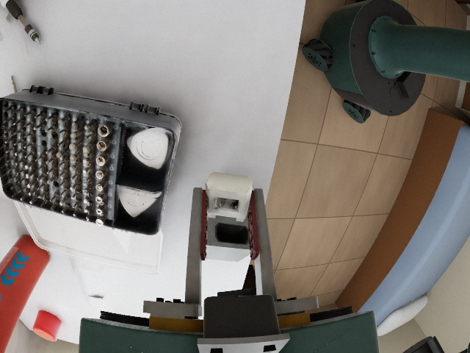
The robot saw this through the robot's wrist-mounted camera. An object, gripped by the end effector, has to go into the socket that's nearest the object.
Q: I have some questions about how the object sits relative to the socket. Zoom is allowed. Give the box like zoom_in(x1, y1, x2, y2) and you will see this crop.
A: zoom_in(140, 160, 270, 290)
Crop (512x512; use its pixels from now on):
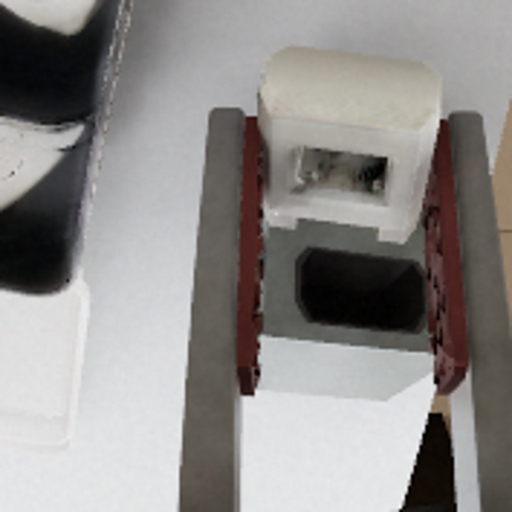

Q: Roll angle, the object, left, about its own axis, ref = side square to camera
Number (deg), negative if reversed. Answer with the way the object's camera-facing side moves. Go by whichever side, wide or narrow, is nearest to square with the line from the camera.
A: 3

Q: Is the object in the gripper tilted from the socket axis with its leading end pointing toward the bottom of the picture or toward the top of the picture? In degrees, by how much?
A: 8 degrees down

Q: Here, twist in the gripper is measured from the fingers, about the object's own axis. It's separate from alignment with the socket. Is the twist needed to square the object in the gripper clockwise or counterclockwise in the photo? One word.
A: counterclockwise

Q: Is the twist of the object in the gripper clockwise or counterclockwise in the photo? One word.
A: clockwise

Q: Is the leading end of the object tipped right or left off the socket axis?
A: Right

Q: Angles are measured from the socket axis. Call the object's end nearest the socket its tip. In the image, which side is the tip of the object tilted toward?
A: Right

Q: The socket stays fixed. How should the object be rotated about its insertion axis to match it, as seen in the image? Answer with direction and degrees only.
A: counterclockwise 8 degrees

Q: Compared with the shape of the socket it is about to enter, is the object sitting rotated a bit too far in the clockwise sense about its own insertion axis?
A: Yes
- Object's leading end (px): [340, 212]
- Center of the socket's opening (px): [364, 290]
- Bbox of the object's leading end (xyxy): [260, 176, 416, 248]
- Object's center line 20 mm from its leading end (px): [345, 141]
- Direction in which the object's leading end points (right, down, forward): [-0.07, 0.68, 0.73]
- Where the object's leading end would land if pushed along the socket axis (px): [283, 283]
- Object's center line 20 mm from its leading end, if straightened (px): [380, 160]
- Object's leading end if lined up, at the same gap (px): [434, 222]
